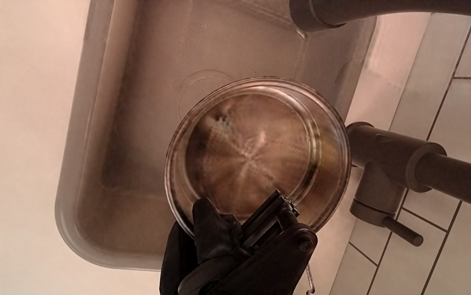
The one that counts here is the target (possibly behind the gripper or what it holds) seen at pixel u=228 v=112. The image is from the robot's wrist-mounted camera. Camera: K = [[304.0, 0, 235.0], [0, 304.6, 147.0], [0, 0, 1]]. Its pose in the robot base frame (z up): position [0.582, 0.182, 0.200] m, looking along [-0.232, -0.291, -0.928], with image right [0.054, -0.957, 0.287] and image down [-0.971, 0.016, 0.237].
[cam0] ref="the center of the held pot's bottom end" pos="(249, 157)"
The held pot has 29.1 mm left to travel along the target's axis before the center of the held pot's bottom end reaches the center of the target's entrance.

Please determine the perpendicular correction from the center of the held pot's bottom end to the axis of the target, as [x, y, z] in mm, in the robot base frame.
[22.8, 5.9, 0.0]
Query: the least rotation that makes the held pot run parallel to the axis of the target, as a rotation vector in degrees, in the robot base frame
[5, 3, 0]
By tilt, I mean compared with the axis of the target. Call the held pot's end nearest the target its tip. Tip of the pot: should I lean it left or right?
Left.
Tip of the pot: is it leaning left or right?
Right.
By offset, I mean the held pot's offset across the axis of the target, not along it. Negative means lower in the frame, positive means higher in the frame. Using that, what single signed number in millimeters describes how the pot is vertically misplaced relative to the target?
-23.1 mm
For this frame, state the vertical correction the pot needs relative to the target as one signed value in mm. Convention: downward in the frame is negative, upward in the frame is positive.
+23.1 mm
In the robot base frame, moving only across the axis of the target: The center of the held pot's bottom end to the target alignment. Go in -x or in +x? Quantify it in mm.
+x, 22.8 mm
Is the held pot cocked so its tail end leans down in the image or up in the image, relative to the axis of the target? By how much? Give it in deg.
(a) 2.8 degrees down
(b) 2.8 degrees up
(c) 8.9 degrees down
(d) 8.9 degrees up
a
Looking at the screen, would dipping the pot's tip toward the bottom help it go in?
Yes
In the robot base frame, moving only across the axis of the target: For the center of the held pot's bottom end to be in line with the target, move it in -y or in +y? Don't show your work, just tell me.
+y
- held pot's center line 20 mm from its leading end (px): (257, 169)
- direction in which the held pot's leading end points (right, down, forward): [-0.20, -0.29, 0.94]
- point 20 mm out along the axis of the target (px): (237, 116)
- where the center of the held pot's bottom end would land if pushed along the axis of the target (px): (235, 145)
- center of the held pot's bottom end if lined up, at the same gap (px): (242, 119)
